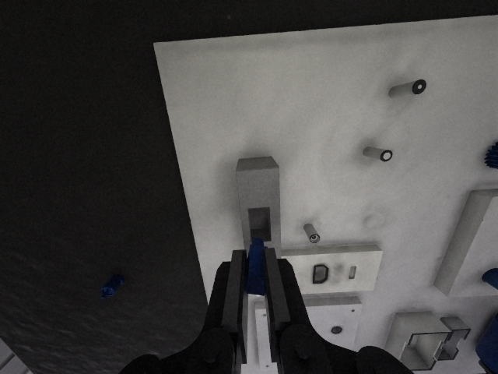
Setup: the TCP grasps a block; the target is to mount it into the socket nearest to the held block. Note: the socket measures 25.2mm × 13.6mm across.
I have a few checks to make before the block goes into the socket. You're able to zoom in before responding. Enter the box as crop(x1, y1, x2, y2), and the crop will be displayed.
crop(190, 160, 320, 290)
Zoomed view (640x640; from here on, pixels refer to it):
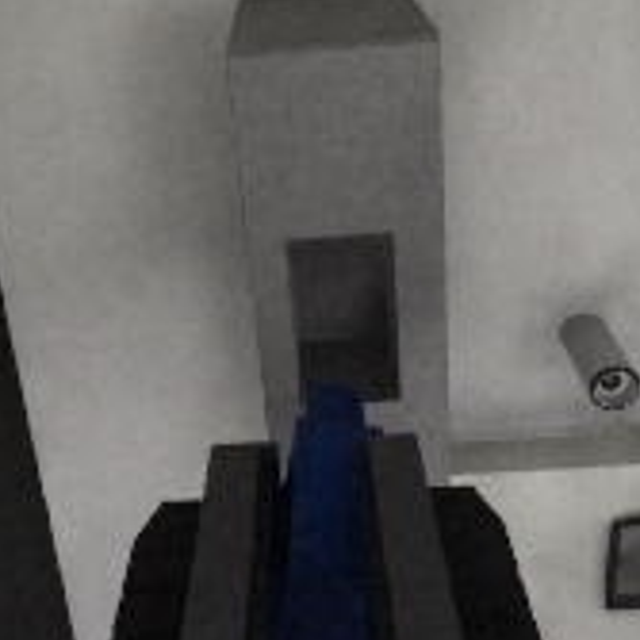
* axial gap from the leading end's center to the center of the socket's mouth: 12.4 mm

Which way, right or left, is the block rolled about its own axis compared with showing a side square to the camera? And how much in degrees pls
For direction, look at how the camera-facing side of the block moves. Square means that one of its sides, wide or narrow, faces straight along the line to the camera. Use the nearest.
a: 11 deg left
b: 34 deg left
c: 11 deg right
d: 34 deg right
c

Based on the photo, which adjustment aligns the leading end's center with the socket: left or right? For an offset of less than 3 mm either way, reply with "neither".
right

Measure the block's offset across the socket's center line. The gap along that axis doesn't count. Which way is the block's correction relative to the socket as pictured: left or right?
Right
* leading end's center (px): [321, 450]

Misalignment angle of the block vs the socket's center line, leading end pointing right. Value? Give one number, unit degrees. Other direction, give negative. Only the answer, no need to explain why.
0

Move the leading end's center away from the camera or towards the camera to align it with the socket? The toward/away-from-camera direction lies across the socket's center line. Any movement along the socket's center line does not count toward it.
towards
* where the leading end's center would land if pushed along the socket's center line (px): [318, 386]

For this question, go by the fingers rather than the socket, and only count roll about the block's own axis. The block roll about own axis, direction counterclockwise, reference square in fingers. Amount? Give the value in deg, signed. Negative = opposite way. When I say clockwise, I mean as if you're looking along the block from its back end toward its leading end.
-12

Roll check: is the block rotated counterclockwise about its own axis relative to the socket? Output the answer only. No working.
no

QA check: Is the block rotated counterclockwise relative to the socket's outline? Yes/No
No
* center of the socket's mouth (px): [344, 323]

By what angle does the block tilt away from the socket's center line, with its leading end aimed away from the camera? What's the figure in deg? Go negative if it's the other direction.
6

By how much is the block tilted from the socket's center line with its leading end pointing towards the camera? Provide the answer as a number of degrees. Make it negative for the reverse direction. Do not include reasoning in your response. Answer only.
-6
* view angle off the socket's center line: 33 deg
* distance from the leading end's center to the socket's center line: 10.3 mm
